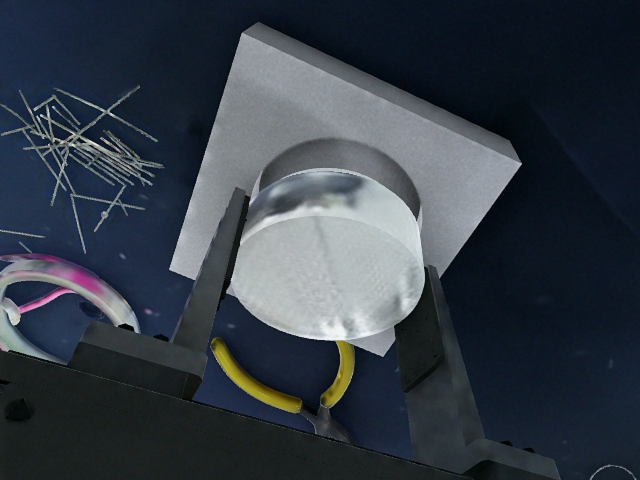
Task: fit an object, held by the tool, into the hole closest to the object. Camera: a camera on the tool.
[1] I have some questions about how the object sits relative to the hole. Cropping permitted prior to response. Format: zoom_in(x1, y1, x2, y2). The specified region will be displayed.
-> zoom_in(200, 60, 490, 350)
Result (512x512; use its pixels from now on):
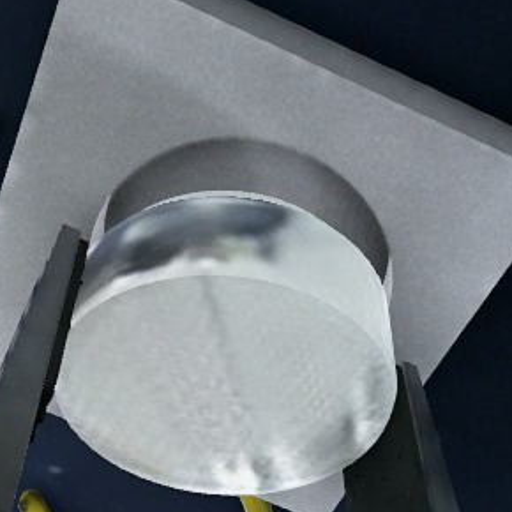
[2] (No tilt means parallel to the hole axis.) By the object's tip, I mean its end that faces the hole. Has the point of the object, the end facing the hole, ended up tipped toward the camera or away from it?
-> Toward the camera
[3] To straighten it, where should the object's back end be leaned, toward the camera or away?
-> It should be leaned toward the camera.
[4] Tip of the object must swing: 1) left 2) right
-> 2
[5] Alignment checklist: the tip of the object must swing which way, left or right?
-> right
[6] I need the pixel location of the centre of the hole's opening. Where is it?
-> [237, 282]
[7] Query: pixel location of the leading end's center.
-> [228, 299]
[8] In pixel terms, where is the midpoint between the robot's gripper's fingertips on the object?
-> [224, 341]
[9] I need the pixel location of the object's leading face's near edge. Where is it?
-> [254, 193]
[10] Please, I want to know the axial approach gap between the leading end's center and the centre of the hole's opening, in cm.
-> 0.8
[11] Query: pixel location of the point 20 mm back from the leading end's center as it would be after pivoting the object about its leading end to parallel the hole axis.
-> [217, 347]
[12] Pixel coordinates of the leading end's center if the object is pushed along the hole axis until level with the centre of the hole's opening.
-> [232, 282]
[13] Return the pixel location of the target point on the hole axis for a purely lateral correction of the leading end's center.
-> [233, 300]
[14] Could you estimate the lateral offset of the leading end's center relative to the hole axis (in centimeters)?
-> 0.1
